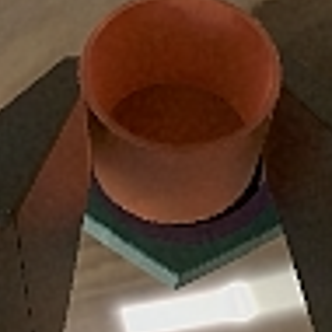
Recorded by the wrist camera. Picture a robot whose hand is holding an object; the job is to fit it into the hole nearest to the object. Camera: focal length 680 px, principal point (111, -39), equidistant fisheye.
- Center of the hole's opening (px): (186, 140)
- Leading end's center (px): (173, 150)
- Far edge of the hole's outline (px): (192, 62)
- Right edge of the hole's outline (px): (273, 146)
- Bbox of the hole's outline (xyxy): [99, 62, 273, 226]
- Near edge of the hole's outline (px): (179, 225)
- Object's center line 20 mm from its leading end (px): (179, 84)
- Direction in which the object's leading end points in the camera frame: [0.03, 0.70, 0.71]
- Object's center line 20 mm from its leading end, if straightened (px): (176, 108)
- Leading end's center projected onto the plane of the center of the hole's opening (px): (173, 162)
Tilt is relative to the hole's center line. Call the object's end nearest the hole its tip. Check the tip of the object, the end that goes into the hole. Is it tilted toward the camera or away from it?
Toward the camera
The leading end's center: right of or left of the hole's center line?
Left
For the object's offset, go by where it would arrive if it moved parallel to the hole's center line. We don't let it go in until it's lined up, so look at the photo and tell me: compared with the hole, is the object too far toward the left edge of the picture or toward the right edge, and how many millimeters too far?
Toward the left edge, 2.1 mm
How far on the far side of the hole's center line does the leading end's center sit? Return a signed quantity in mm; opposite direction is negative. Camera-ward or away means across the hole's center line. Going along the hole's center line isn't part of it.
-4.3
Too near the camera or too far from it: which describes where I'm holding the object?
Too near the camera.
